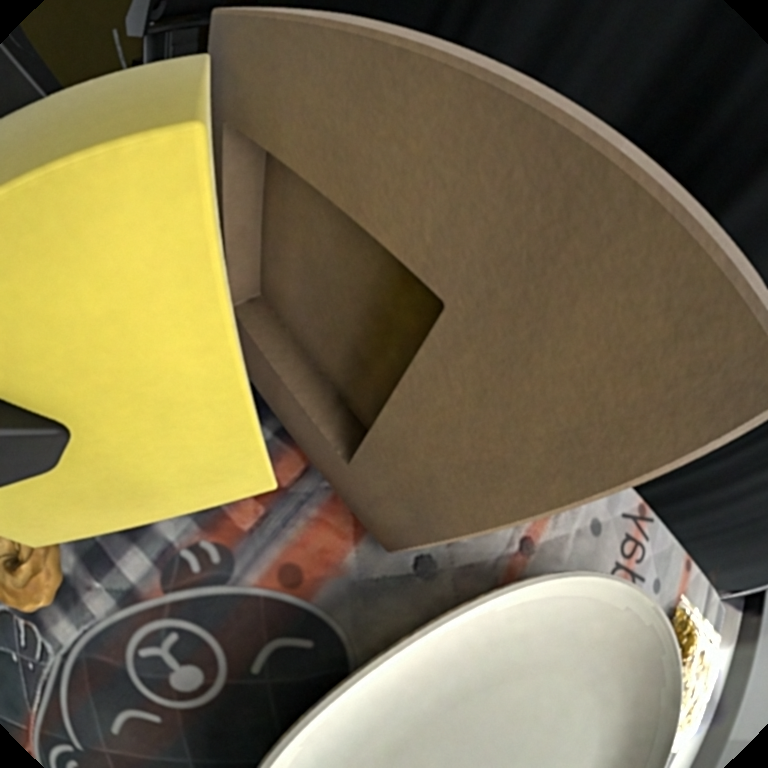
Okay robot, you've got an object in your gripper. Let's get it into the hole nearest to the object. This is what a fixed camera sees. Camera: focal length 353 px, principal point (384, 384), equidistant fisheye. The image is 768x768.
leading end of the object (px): (223, 256)
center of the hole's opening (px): (284, 308)
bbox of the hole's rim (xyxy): [223, 119, 446, 465]
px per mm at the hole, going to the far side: 1.9
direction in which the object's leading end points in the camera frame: [0.90, -0.24, 0.36]
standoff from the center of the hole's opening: 11 mm
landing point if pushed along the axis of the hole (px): (283, 234)
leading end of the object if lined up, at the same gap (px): (236, 331)
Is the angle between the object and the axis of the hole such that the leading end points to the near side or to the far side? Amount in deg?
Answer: 15 degrees to the near side
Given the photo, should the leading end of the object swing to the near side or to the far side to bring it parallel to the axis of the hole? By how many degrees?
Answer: 15 degrees to the far side
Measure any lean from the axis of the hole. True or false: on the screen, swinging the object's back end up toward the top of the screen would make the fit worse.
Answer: True
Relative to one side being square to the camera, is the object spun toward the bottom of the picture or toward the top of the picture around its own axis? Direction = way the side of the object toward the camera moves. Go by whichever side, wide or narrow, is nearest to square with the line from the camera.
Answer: down
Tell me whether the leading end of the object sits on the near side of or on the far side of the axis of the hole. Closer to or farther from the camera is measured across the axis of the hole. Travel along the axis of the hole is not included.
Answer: near side
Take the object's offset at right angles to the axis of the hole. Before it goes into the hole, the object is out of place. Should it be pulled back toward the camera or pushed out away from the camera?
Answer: Pushed out
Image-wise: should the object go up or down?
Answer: Down
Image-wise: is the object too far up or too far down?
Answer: Too far up
